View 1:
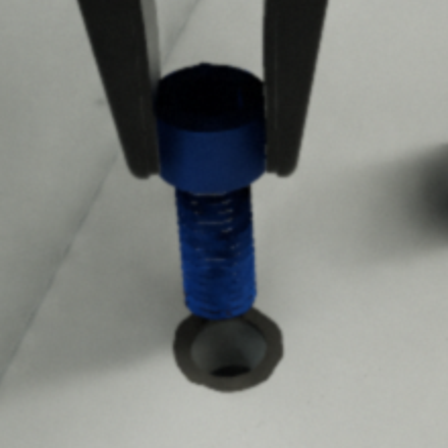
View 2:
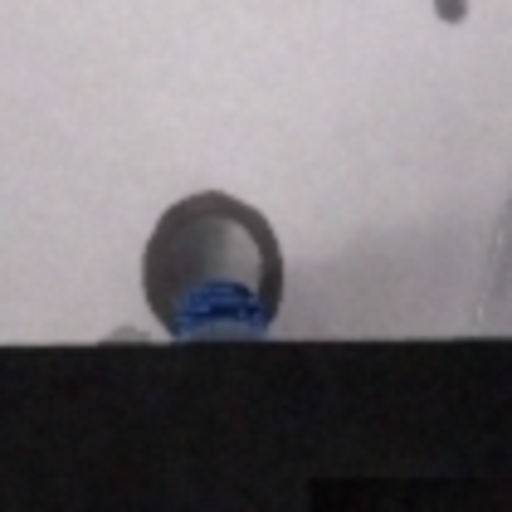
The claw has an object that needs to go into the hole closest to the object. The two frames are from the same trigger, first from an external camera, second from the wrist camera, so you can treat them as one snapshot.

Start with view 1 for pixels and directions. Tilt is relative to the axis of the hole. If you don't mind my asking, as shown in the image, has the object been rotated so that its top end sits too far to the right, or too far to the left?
Its top end sits 2° too far to the right.
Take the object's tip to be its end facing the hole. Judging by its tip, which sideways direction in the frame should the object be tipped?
Right
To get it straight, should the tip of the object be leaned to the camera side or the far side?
Lean it 11° to the far side.
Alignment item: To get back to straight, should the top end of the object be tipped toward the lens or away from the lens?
The top end should be tipped 11° toward the lens.
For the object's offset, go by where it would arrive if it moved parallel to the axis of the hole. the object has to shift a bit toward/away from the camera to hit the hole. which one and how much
toward, 4.4 mm
